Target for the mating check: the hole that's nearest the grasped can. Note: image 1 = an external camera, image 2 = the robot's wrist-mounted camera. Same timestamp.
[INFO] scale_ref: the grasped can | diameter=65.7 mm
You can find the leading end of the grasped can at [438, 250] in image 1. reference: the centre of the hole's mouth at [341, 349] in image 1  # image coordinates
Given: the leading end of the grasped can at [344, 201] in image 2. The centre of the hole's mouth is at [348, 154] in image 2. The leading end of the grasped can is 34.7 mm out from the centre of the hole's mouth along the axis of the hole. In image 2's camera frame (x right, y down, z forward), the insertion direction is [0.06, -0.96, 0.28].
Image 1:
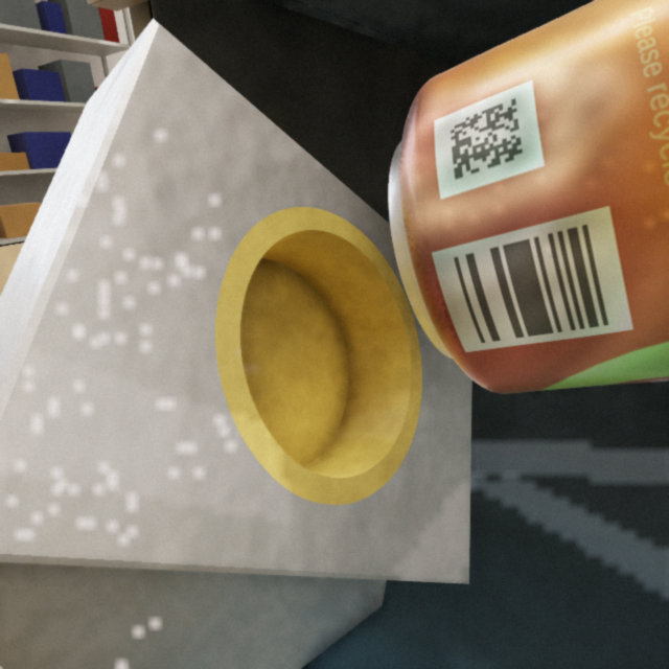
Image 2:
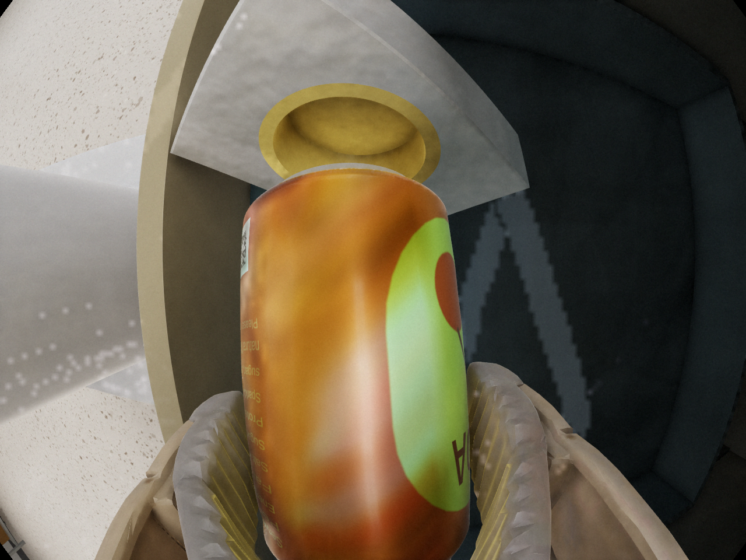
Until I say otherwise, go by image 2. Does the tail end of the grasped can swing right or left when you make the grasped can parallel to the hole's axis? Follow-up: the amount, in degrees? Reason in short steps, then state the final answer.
Leading end at [344, 201]
50 mm back along its center line: [352, 355]
If it were straight, that would be at [329, 354]
The difference has a component of 23.7 px right
At about 3.39 px/mm, that's 23.7 / 3.39 = 7.0 mm
Its tail end leans asin(7.0 / 50) = 8° that way, so its leading end points left
=> left, 8 degrees
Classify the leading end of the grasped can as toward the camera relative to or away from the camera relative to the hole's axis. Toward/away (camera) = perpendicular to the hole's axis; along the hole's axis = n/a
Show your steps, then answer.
Image 2: leading end at [344, 201], hole at [348, 154]
Image 1: leading end at [438, 250], hole at [341, 349]
Let g be the gap along the axis, d the offset away from image 2's camera, and s the offset to the right in image 2
s ≈ 0.8 mm
In image 2 it looks 16.1 mm out along the axis: 0.78 g + 0.63 d = 16.1
In image 1 it looks -17.4 mm across the axis (down is positive): 0.99 d - 0.11 s = -17.4
Solving: g = 34.8 mm, d = -17.5 mm
=> toward
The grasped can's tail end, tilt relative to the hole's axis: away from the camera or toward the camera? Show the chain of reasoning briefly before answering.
If it were straight, the grasped can would be seen about 60° from end-on
It's seen about 63° from end-on
Its tail end leans 63 - 60 = 3° away from the camera, so its leading end points toward the camera
=> away
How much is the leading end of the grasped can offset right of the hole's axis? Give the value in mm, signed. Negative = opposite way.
0.8
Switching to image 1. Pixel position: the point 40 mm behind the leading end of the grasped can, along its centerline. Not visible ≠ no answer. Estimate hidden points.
[651, 193]
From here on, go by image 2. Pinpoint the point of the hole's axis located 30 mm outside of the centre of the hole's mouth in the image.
[340, 213]
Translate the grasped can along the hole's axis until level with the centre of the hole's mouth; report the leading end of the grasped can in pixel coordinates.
[354, 127]
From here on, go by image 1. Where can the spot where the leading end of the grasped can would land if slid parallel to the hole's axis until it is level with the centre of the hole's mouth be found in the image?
[325, 287]
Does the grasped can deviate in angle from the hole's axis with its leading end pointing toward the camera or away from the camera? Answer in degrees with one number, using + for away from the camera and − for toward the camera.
-8
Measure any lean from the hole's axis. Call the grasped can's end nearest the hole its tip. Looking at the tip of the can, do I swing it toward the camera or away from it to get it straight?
Away
